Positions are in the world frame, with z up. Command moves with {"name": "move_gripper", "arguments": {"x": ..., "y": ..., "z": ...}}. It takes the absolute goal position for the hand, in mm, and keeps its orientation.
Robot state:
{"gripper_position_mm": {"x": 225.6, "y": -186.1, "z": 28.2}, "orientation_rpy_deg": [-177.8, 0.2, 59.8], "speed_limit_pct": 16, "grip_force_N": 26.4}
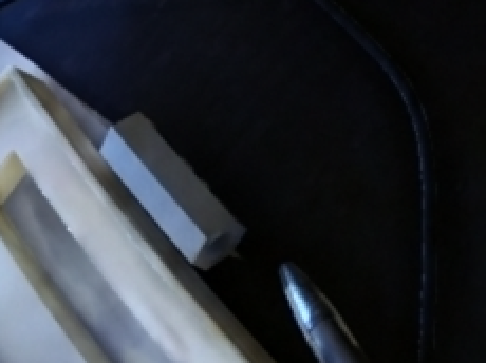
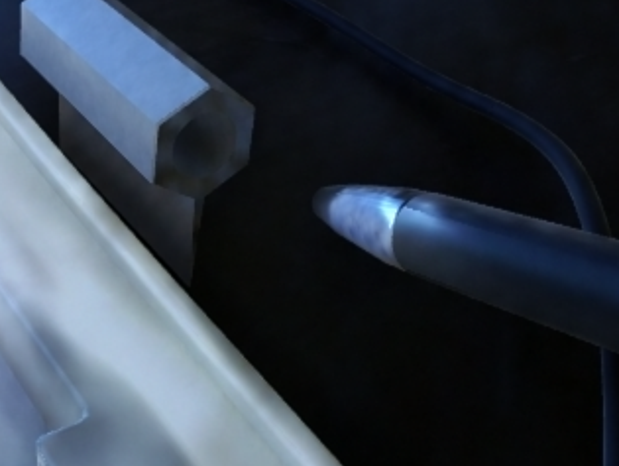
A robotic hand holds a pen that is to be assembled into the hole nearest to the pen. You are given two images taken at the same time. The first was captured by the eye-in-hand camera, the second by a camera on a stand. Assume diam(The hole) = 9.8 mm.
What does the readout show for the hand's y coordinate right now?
-186.1
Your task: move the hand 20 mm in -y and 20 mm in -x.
{"name": "move_gripper", "arguments": {"x": 205.6, "y": -206.1, "z": 28.2}}
